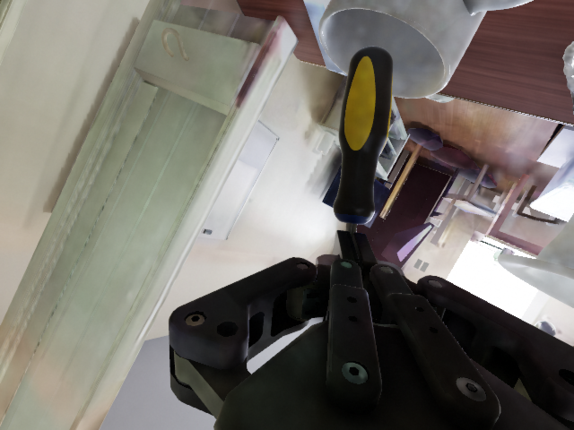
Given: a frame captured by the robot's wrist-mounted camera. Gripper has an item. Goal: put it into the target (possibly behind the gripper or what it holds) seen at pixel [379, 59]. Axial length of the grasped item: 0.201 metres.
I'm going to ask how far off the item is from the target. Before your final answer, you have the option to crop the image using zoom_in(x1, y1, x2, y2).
zoom_in(180, 0, 480, 300)
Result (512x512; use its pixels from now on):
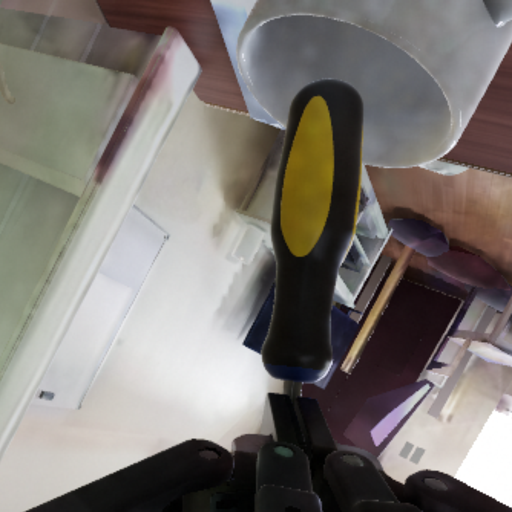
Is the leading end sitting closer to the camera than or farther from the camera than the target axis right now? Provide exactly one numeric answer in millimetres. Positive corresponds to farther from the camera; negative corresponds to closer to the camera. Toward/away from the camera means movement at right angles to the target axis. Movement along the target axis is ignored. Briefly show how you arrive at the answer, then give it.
Leading end at [328, 90], target at [340, 101]
Gap along the axis ≈ 2.2 mm
Pushed straight in, it lands at [331, 84]
Its miss has a component of 11.7 px closer to the camera
Scale that way ≈ 1.6 px/mm
Offset = 11.7 / 1.6 = 7.3 mm
Answer: -7.3
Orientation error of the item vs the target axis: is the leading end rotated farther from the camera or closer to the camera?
Farther
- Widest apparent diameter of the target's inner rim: 222 px
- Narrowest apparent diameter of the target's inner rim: 122 px
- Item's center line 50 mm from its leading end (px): [310, 236]
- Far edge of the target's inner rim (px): [316, 143]
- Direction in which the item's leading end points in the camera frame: [0.12, -0.99, 0.02]
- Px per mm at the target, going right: 2.9
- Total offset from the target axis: 9.2 mm
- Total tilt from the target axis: 21°
